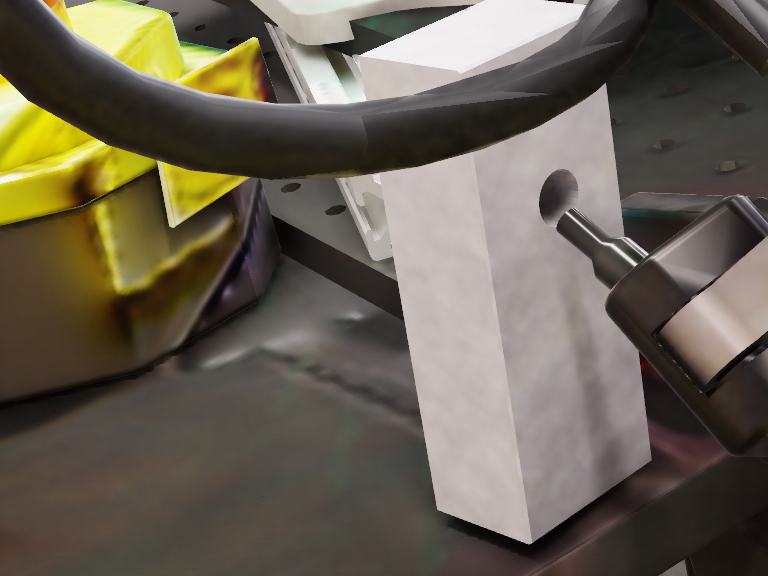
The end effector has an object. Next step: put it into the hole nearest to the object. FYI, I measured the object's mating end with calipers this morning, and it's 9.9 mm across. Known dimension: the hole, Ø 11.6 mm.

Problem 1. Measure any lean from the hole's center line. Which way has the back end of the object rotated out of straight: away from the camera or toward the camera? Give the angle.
Away from the camera, 8°
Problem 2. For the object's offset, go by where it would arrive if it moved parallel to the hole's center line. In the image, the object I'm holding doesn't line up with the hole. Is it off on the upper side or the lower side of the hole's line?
lower
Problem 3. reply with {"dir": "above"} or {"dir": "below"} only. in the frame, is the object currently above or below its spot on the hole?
{"dir": "below"}
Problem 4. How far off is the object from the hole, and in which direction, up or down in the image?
3.9 mm down
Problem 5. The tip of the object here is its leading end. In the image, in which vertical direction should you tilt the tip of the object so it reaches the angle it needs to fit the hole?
Down
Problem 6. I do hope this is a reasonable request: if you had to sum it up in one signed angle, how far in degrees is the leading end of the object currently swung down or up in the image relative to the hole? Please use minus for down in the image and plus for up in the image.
+24°
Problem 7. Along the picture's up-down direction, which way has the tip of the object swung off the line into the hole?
Upward
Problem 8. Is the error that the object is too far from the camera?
No
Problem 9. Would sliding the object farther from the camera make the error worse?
No
